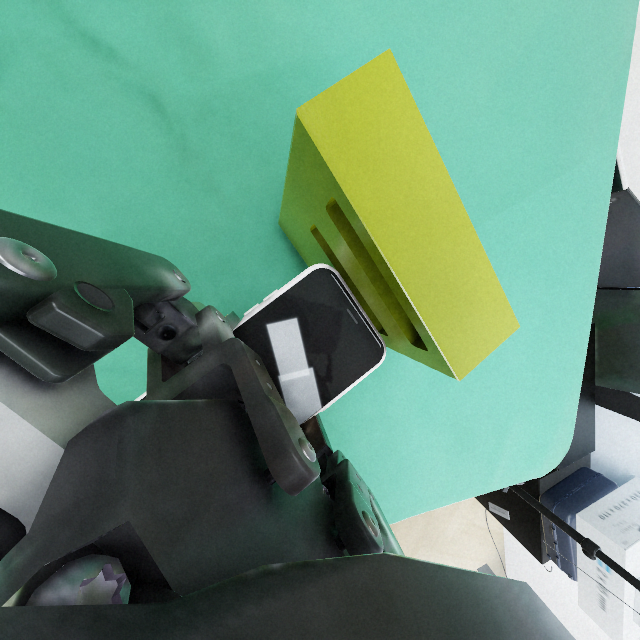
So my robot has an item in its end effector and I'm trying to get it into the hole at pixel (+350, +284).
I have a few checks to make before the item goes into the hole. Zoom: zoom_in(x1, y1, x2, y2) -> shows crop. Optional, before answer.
zoom_in(210, 210, 440, 440)
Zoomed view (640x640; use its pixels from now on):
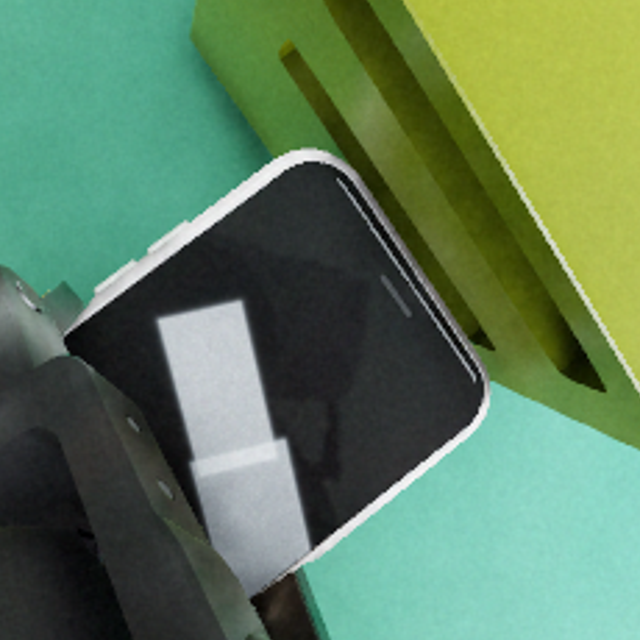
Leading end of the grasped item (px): (418, 270)
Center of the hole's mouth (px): (389, 207)
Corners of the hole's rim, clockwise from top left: (288, 35), (499, 353), (468, 342), (275, 55)
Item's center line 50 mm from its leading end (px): (234, 410)
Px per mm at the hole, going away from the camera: 1.5
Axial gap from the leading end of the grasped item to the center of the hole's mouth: 2.0 mm
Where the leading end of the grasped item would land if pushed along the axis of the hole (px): (424, 264)
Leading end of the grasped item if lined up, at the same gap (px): (382, 213)
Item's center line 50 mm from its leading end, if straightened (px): (236, 415)
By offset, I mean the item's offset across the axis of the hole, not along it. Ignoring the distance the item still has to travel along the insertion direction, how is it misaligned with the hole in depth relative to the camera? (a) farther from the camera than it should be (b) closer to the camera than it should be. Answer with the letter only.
a
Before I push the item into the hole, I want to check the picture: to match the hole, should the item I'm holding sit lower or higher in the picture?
higher
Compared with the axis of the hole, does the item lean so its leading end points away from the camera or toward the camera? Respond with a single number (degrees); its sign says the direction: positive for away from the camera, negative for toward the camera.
-3
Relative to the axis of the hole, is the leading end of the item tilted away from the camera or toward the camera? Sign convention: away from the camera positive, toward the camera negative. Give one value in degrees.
-3
